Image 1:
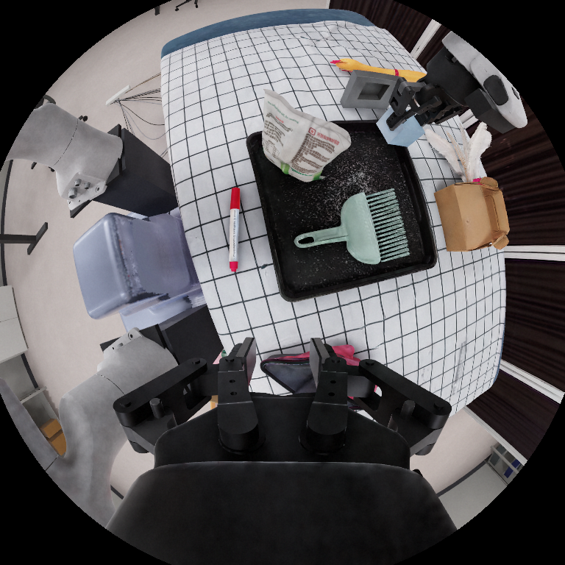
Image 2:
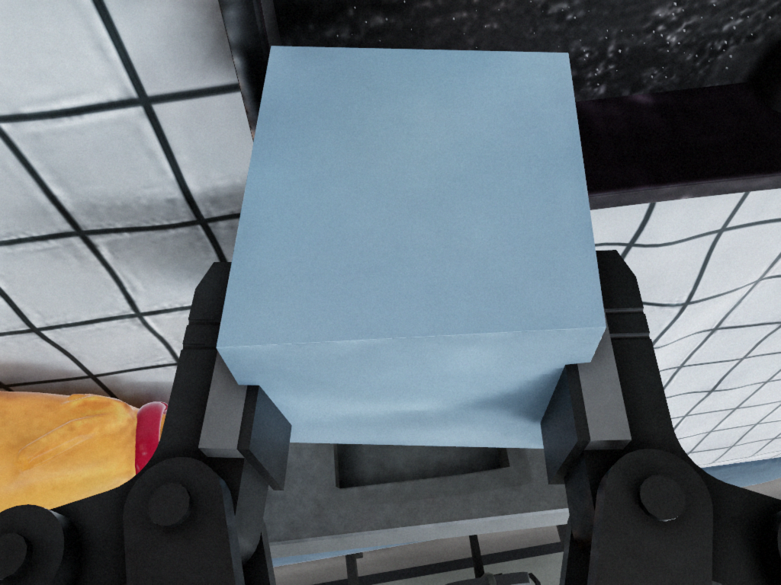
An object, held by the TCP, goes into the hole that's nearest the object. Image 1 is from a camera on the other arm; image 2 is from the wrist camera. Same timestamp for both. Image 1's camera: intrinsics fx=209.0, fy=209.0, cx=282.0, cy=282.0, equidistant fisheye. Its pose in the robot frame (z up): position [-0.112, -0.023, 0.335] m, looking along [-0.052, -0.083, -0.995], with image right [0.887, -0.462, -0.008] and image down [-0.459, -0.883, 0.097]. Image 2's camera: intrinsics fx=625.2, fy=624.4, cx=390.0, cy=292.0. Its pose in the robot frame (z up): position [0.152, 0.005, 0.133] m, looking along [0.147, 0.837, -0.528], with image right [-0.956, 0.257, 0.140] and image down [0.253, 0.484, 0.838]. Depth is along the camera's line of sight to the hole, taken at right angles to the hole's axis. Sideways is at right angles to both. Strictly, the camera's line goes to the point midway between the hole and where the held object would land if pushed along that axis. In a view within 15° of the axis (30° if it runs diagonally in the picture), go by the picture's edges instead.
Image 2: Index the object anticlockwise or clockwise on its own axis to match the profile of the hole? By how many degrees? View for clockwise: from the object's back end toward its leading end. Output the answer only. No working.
Anticlockwise, 8°

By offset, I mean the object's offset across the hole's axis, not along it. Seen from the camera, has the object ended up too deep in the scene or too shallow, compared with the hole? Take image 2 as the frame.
Too shallow

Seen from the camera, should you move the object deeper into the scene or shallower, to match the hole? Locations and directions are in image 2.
Deeper

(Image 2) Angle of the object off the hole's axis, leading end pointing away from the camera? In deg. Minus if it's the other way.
4

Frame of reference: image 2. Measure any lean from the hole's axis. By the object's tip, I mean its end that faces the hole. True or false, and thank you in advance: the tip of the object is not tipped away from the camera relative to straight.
False

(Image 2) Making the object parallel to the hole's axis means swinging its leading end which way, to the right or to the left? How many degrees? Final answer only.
0°
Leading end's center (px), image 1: x=394, y=117
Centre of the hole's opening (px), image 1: x=373, y=92
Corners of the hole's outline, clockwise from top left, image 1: x=366, y=82, x=389, y=85, x=379, y=101, x=357, y=99
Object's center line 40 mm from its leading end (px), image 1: x=404, y=135
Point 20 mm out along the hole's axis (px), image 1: x=377, y=99
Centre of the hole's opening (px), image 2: x=412, y=396
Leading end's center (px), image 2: x=413, y=320
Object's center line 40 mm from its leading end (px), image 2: x=413, y=201
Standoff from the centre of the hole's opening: 74.3 mm
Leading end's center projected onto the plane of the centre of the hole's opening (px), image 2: x=410, y=440
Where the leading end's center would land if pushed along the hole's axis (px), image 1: x=377, y=87

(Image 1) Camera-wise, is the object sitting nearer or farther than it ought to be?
nearer

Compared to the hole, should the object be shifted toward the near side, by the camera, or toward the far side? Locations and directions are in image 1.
Toward the far side, 8.8 mm.
